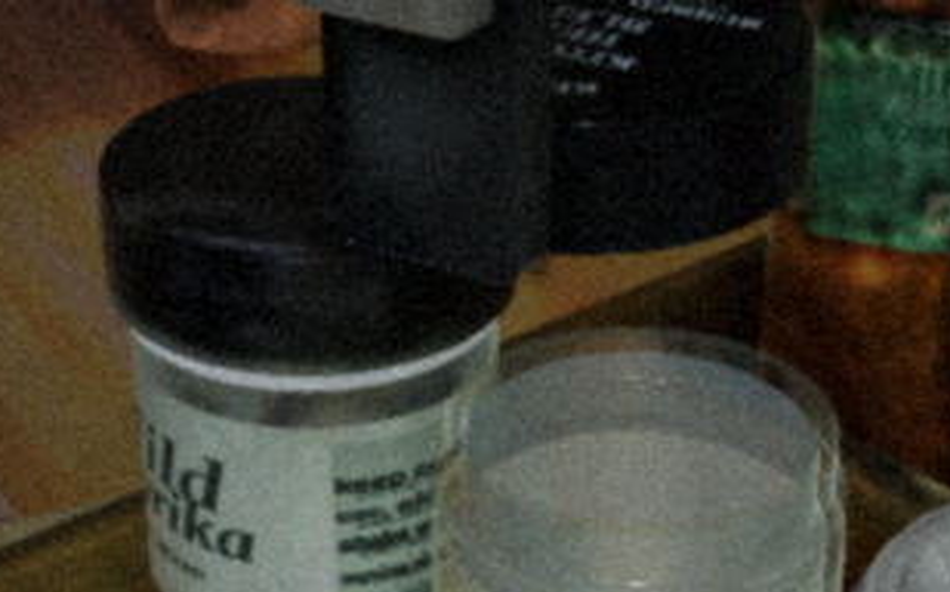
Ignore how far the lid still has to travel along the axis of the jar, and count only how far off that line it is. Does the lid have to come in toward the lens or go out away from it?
in

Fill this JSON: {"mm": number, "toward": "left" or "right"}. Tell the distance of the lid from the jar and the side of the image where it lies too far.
{"mm": 7.6, "toward": "left"}

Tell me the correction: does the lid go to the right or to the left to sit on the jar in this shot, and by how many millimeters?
To the right, 7.6 millimeters

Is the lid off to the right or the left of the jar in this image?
The left
